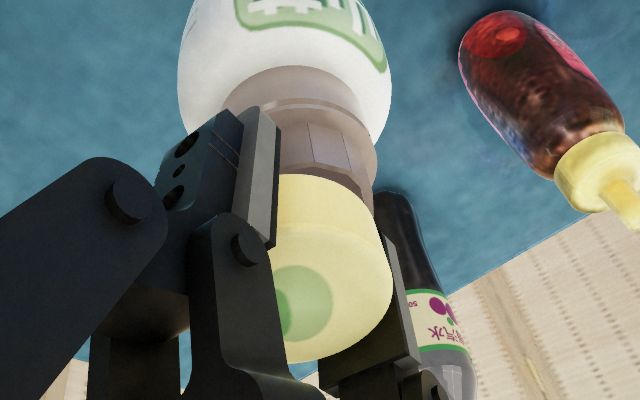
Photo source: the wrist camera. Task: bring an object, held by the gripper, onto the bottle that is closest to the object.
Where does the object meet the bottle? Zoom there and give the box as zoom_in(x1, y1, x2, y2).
zoom_in(130, 70, 460, 400)
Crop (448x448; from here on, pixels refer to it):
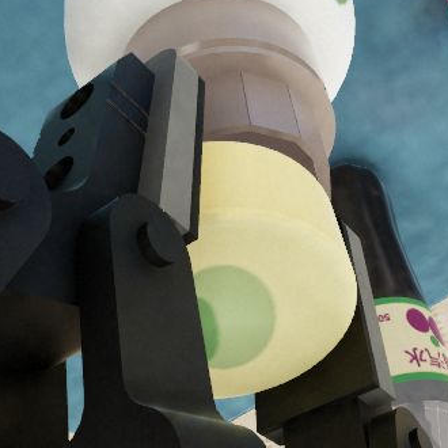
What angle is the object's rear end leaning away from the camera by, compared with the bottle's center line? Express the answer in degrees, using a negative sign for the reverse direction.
-7
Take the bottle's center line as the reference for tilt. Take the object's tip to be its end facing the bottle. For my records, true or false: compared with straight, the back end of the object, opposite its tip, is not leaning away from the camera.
True
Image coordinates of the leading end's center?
(214, 237)
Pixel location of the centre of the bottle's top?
(236, 199)
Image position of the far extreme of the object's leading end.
(225, 316)
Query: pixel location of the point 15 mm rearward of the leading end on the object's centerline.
(222, 305)
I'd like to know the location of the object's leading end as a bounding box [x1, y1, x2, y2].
[90, 137, 332, 318]
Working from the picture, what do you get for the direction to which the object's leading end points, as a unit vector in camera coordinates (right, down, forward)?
[-0.13, -0.61, 0.79]
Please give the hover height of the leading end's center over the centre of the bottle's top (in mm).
8.0 mm
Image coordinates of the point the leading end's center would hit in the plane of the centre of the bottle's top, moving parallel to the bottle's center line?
(210, 202)
